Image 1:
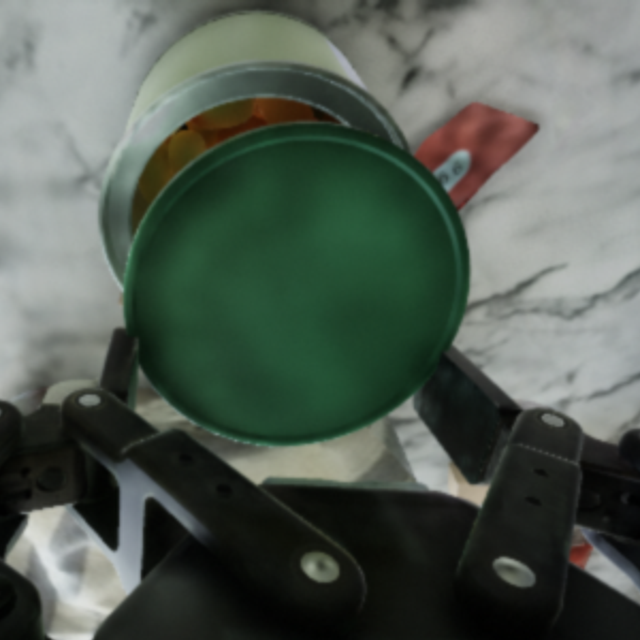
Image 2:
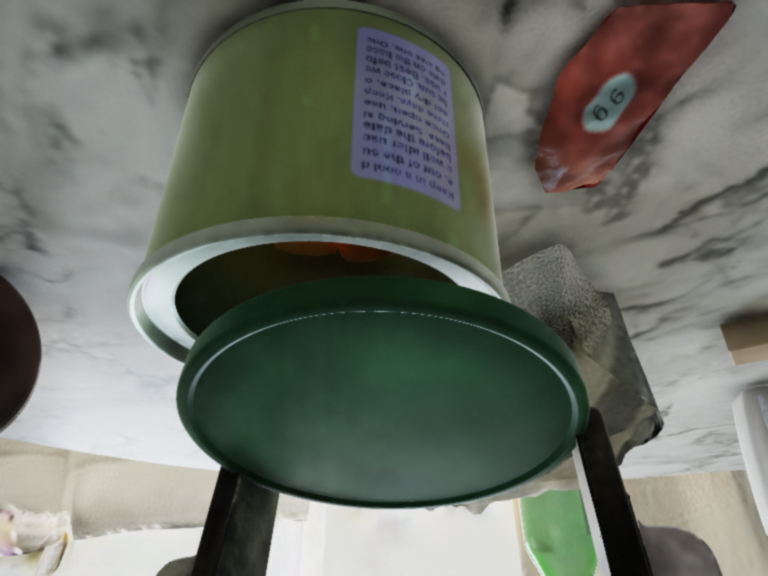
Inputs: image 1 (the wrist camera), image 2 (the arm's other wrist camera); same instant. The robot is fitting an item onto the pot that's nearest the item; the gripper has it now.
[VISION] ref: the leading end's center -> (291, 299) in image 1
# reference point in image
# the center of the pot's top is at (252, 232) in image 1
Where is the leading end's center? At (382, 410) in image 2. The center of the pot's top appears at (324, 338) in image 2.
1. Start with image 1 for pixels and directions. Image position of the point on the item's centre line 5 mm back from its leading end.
(295, 307)
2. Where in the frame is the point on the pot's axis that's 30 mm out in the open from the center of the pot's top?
(259, 297)
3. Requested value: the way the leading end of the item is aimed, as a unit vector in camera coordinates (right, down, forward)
[-0.02, -0.46, 0.89]
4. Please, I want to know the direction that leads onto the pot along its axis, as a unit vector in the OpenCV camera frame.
[0.04, -0.65, 0.76]
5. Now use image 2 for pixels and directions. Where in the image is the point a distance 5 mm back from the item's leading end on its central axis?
(382, 429)
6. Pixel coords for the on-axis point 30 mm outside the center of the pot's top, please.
(316, 472)
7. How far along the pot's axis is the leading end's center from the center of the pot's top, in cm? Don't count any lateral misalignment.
1.50 cm
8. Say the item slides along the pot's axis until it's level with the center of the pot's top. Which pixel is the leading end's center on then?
(382, 349)
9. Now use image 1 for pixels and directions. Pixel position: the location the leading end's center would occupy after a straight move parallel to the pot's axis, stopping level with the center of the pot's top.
(285, 268)
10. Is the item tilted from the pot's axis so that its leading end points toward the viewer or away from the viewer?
Away
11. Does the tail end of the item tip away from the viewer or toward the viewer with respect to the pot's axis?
Toward
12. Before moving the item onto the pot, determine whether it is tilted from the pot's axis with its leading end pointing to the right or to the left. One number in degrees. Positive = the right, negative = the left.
-6.5
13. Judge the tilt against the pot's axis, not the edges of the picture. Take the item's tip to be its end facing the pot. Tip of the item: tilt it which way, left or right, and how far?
6.5° to the right
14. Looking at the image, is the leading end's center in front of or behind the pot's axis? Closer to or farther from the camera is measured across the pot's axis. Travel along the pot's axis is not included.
Behind
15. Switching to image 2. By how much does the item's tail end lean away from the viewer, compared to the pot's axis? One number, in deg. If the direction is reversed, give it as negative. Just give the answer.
-14.0
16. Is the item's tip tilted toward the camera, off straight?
No.
